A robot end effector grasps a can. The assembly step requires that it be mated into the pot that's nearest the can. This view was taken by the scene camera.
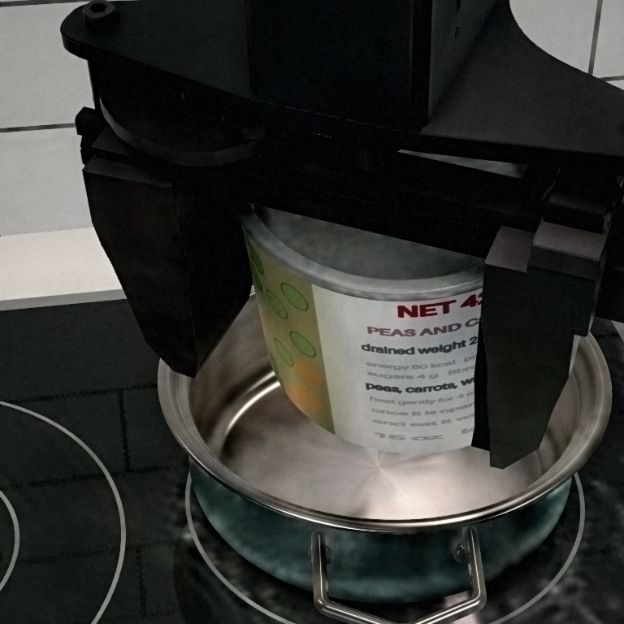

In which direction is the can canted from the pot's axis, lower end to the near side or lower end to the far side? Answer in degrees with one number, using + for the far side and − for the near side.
+17
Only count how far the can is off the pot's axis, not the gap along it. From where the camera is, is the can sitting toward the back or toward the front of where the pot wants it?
front
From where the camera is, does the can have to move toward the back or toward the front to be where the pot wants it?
back
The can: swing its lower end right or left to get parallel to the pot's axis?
left
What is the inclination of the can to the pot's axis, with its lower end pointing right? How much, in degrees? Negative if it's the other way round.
+4
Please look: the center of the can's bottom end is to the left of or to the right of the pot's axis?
right
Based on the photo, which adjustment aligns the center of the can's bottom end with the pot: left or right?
left
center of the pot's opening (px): (383, 366)
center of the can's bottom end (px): (416, 322)
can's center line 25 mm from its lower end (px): (412, 249)
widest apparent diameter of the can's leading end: 304 px
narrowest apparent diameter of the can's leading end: 245 px
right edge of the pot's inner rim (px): (597, 379)
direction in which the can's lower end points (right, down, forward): [0.10, 0.59, 0.80]
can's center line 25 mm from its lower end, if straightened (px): (423, 225)
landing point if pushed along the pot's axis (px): (413, 372)
